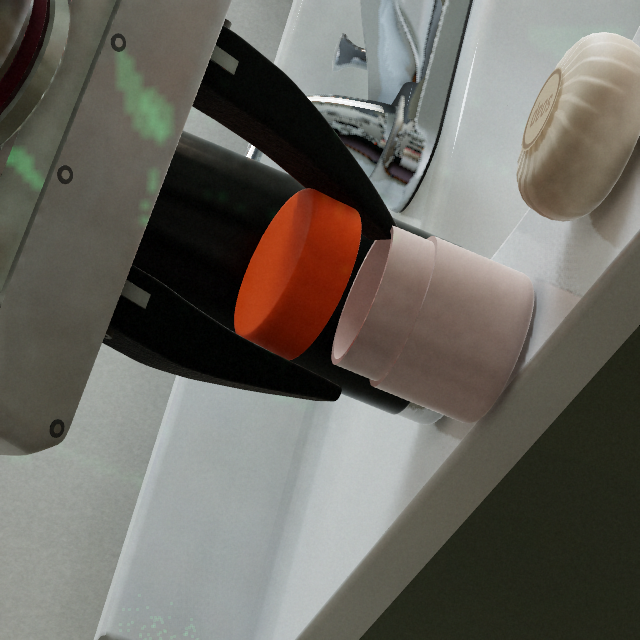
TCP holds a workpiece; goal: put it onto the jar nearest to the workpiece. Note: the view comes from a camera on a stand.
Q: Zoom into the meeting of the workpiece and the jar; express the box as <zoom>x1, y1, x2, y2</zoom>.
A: <zoom>230, 130, 510, 410</zoom>
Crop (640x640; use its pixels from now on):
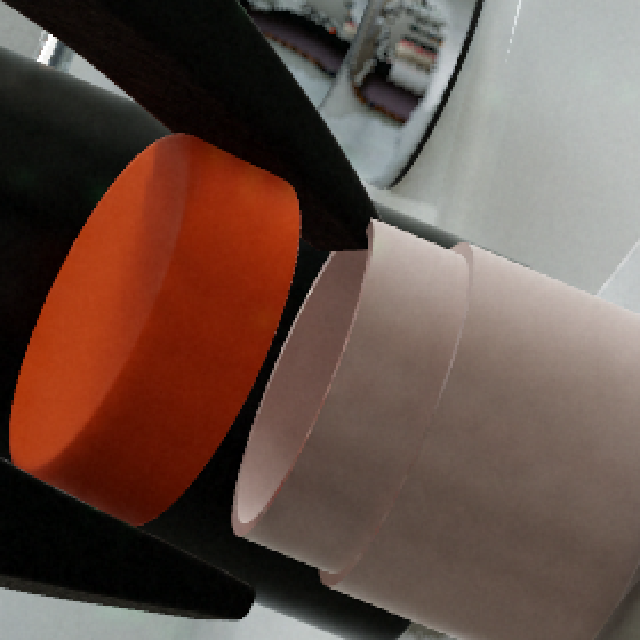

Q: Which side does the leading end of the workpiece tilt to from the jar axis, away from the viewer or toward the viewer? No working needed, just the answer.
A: Away

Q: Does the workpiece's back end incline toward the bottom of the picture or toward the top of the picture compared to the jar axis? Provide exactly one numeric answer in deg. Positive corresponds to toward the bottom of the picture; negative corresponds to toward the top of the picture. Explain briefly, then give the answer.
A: Leading end at (204, 353)
10 mm back along its center line: (143, 325)
If it were straight, that would be at (140, 327)
The difference has a component of 3.4 px toward the top of the picture
At about 6.96 px/mm, that's 3.4 / 6.96 = 0.5 mm
Its back end leans asin(0.5 / 10) = 3° that way, so its leading end points toward the bottom of the picture
Answer: -3

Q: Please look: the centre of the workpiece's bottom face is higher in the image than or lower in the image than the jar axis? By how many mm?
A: Lower, 2.4 mm

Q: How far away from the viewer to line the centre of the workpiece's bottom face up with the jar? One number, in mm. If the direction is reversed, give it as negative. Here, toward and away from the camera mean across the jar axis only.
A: +9.2
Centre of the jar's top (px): (301, 375)
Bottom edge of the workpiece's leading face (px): (123, 526)
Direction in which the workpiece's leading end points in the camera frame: [0.86, 0.40, 0.30]
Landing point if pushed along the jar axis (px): (305, 395)
